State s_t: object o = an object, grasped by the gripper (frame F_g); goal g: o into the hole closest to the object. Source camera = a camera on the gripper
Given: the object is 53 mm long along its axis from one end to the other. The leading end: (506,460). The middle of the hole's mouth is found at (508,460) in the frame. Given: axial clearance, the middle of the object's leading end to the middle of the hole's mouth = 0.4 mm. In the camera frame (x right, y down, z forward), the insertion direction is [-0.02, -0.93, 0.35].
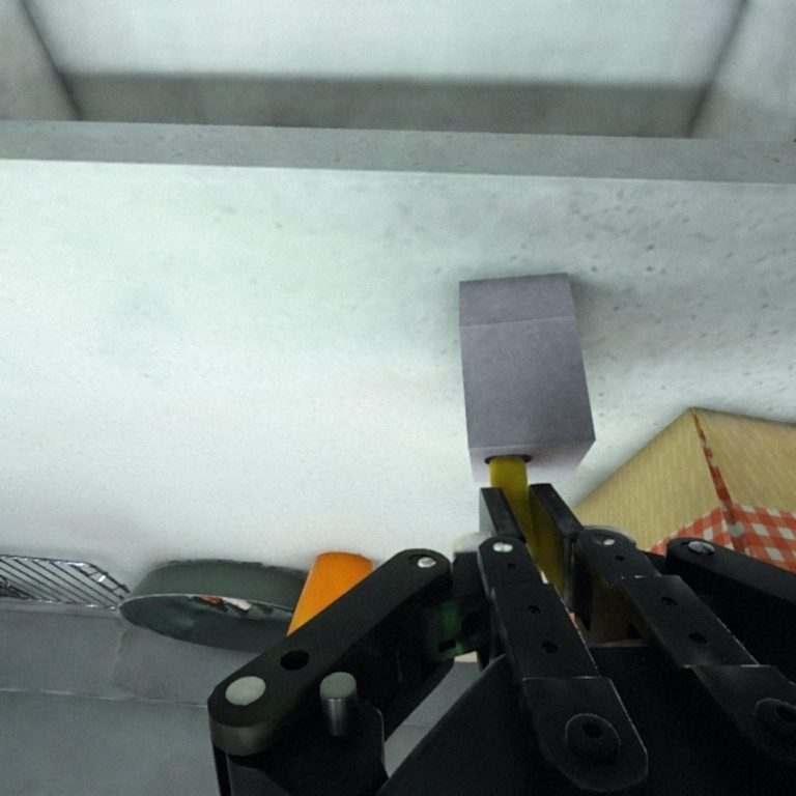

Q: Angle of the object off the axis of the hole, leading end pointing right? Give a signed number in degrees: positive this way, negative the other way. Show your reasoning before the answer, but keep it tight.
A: Leading end at (506,460)
10 mm back along its center line: (509,488)
If it were straight, that would be at (509,489)
The difference has a component of 0.0 px left
At about 3.04 px/mm, that's 0.0 / 3.04 = 0.0 mm
Its back end leans asin(0.0 / 10) = 0° that way
Answer: 0
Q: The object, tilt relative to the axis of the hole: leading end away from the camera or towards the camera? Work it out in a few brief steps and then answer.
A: Leading end at (506,460)
10 mm back along its center line: (509,488)
If it were straight, that would be at (509,489)
The difference has a component of 0.8 px towards the camera
At about 0.54 px/mm, that's 0.8 / 0.54 = 1.5 mm
Its back end leans asin(1.5 / 10) = 9° that way, so its leading end points away from the camera
Answer: away
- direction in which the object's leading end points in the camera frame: [0.01, -0.88, 0.48]
